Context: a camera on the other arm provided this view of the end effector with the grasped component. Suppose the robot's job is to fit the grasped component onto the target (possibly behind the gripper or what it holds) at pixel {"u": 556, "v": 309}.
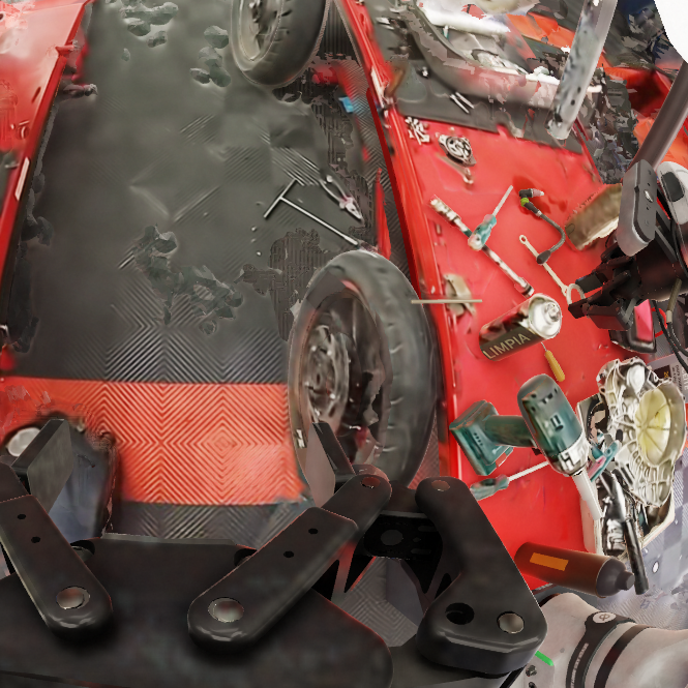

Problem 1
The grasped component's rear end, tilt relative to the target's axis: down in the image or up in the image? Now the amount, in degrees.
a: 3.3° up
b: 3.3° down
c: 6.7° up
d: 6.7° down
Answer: d

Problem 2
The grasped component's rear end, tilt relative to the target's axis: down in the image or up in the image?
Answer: Down
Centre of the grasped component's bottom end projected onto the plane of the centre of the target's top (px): [560, 307]
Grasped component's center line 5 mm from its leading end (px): [577, 298]

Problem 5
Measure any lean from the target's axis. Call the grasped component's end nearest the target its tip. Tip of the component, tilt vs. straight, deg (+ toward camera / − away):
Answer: 4.8°

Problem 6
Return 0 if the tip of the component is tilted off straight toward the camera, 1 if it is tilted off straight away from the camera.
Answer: 0
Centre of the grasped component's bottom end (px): [574, 299]
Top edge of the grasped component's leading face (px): [569, 285]

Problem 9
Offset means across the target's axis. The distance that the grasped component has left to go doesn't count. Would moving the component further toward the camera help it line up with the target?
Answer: Yes

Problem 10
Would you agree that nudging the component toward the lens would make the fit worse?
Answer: No
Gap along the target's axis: 32 mm
